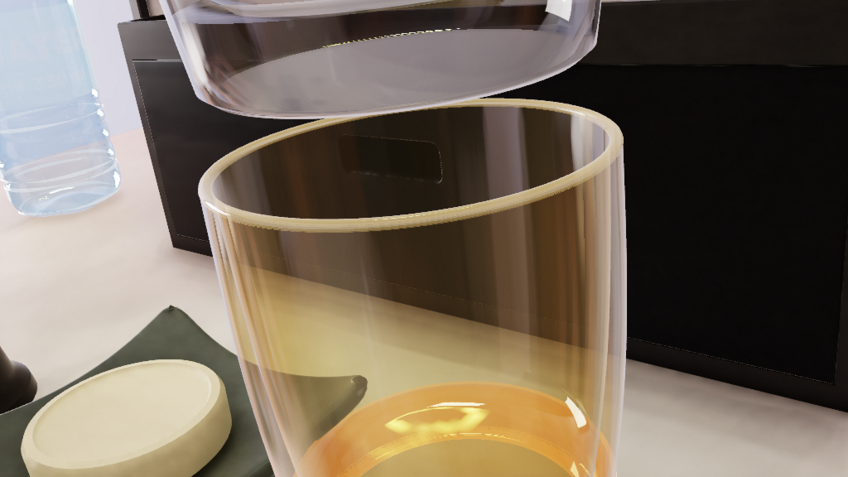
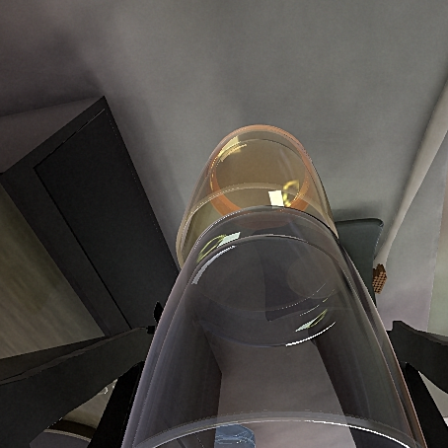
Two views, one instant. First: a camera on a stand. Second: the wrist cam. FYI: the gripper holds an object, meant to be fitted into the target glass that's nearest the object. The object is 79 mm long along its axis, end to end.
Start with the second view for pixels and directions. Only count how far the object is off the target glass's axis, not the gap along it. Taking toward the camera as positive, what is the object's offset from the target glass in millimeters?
4.6 mm
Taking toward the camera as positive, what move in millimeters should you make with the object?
-4.6 mm
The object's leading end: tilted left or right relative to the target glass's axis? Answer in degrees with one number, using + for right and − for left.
-1
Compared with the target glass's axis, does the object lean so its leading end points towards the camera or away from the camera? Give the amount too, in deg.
1° away
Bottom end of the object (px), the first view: (396, 67)
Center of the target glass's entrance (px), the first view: (409, 147)
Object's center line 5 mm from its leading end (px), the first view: (392, 35)
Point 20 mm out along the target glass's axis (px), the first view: (393, 28)
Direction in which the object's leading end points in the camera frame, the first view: [0.12, 0.91, 0.39]
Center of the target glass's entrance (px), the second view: (258, 256)
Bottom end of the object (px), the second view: (267, 270)
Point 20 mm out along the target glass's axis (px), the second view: (257, 288)
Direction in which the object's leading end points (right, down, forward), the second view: [-0.03, -0.59, 0.81]
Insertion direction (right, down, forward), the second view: [-0.01, -0.60, 0.80]
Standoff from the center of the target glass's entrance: 14.6 mm
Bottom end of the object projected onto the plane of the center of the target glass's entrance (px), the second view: (267, 248)
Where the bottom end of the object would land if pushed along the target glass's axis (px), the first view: (408, 156)
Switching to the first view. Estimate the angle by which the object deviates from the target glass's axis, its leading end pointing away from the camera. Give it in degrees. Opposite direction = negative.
1
